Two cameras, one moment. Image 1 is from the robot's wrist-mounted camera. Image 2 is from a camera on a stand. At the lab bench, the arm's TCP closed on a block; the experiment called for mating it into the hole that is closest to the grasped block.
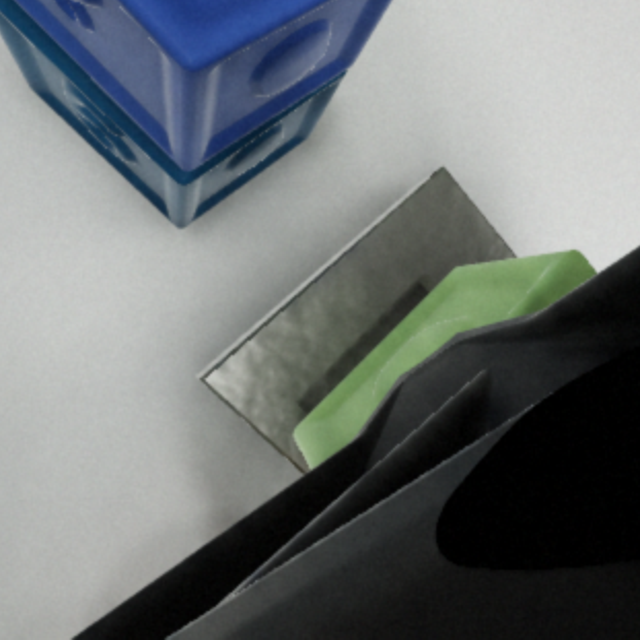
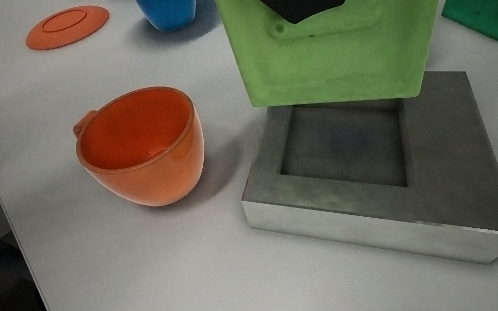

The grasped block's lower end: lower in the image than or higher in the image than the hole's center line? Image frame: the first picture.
Lower
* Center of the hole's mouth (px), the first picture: [425, 392]
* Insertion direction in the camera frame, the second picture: [0.16, 0.63, 0.76]
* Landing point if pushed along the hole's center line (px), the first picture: [400, 405]
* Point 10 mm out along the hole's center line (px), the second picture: [345, 116]
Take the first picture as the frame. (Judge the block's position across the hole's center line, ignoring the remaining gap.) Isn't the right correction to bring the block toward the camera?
No
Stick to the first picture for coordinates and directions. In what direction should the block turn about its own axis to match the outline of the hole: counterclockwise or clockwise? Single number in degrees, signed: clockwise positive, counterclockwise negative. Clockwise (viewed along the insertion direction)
+1
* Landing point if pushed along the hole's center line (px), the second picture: [326, 125]
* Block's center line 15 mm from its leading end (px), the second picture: [327, 21]
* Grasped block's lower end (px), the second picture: [330, 58]
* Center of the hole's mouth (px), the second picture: [343, 132]
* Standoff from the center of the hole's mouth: 37.4 mm
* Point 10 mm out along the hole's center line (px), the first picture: [438, 394]
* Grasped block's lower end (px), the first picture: [453, 415]
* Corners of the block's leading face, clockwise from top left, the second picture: [273, 31], [402, 11], [419, 99], [250, 109]
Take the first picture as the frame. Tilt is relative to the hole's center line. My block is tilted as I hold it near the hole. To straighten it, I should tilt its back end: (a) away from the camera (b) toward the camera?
a
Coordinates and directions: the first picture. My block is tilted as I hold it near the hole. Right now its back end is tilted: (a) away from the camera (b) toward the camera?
b
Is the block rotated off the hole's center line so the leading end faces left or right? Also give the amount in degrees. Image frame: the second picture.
Right, 7 degrees
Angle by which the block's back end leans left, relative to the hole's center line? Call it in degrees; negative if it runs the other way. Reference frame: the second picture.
+7
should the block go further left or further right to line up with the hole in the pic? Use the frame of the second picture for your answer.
further right
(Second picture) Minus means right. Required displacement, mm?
-8.3 mm
